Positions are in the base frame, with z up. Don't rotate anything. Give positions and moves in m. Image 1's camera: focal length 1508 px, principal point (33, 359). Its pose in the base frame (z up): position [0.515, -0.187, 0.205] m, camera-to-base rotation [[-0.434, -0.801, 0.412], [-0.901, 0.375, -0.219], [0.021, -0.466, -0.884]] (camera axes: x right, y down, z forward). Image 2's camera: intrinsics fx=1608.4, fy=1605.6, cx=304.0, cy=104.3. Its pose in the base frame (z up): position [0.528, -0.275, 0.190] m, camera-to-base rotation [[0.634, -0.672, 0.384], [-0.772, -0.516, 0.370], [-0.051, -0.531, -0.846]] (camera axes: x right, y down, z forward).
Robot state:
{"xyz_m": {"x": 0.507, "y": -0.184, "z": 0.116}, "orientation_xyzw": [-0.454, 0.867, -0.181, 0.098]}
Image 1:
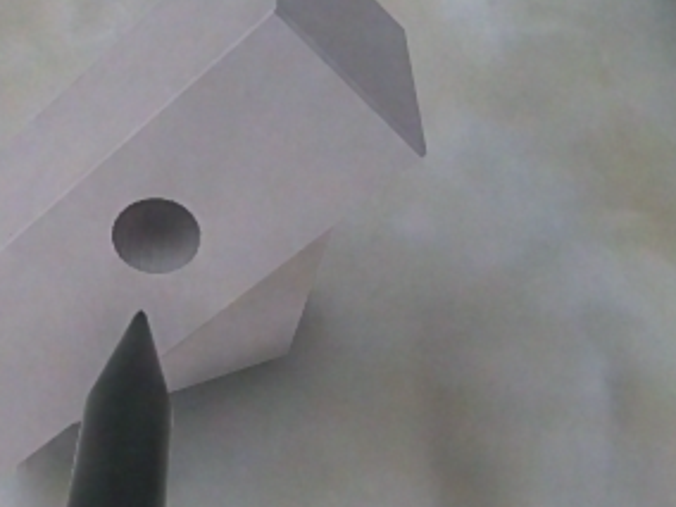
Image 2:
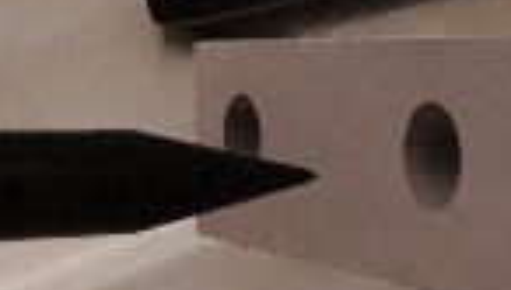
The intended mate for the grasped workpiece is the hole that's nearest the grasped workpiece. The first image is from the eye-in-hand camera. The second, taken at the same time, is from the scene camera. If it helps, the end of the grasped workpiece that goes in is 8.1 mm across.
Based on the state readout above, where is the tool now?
{"x": 0.507, "y": -0.184, "z": 0.116}

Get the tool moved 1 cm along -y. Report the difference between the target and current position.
{"x": 0.000, "y": -0.010, "z": 0.000}

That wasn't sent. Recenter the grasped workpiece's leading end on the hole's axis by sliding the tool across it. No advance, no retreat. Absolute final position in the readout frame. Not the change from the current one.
{"x": 0.508, "y": -0.185, "z": 0.119}

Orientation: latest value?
[-0.454, 0.867, -0.181, 0.098]
